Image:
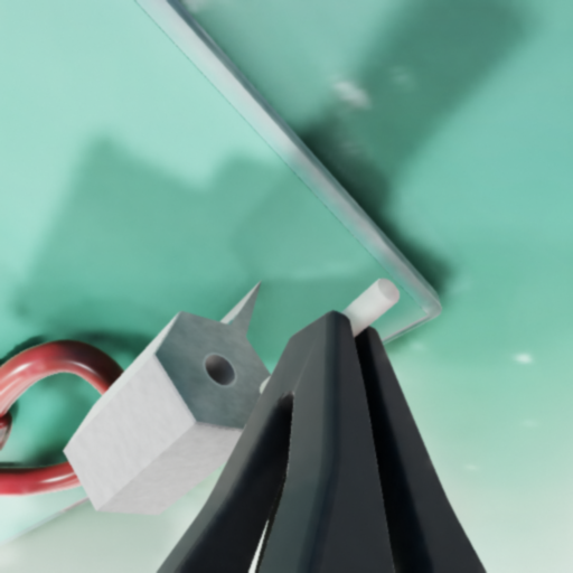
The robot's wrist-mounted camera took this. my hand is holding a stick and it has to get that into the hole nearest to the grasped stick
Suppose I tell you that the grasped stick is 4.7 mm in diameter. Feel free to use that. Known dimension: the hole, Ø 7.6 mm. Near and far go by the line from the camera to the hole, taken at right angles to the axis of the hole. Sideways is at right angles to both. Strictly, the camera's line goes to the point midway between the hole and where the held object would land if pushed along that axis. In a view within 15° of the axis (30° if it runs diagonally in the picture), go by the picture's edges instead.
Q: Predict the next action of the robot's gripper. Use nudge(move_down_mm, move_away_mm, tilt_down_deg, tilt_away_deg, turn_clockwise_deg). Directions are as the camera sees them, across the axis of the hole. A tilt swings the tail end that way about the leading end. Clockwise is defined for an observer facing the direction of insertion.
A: nudge(-10.3, 4.9, 1, 9, 0)
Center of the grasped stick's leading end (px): (269, 392)
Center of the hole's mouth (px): (220, 369)
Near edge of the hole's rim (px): (210, 377)
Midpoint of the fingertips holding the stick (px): (333, 330)
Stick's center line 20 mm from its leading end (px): (326, 343)
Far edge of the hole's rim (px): (229, 362)
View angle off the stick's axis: 42°
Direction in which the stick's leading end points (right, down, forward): [-0.53, 0.55, 0.64]
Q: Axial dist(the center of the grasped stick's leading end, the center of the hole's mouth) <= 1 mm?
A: No
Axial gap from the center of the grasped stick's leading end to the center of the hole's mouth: 10 mm
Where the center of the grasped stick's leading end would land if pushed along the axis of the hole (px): (240, 416)
